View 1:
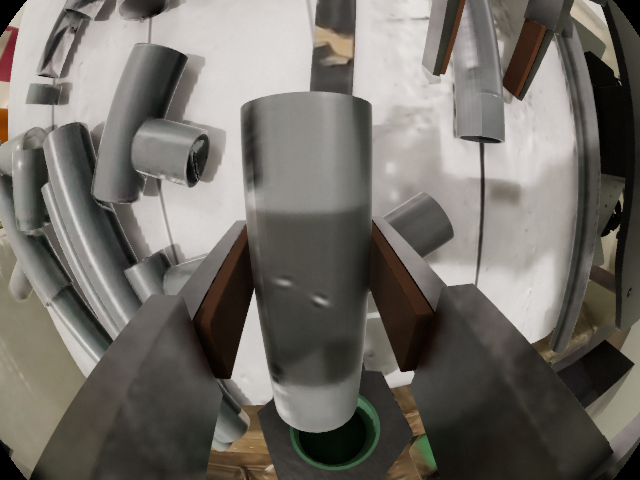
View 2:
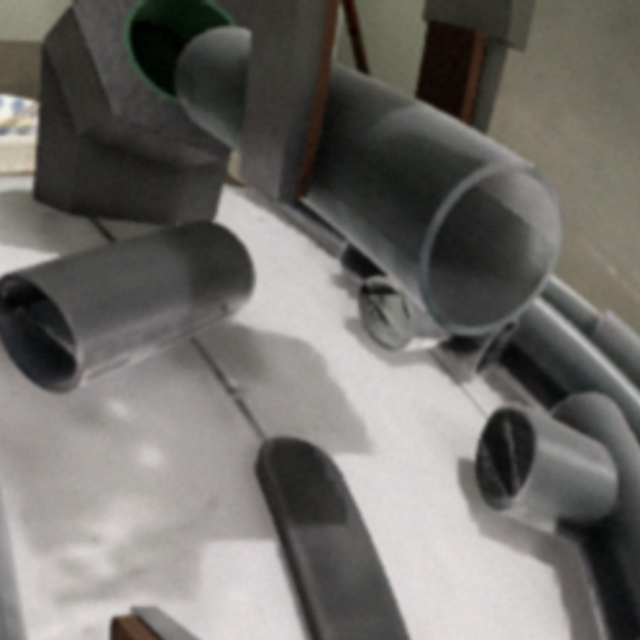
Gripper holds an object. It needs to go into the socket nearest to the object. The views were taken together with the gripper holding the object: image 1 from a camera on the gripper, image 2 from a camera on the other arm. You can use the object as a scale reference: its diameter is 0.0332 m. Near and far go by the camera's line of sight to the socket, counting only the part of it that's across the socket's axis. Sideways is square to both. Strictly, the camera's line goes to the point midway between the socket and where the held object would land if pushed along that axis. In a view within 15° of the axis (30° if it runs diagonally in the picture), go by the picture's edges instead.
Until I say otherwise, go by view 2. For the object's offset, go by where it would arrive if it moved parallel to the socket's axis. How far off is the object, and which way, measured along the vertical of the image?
14 mm toward the bottom
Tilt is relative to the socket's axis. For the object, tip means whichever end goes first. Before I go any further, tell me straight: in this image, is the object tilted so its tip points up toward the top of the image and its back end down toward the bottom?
Yes
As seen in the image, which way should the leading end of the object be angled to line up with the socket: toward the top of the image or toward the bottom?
bottom
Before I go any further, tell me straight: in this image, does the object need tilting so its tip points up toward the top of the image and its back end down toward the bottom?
No
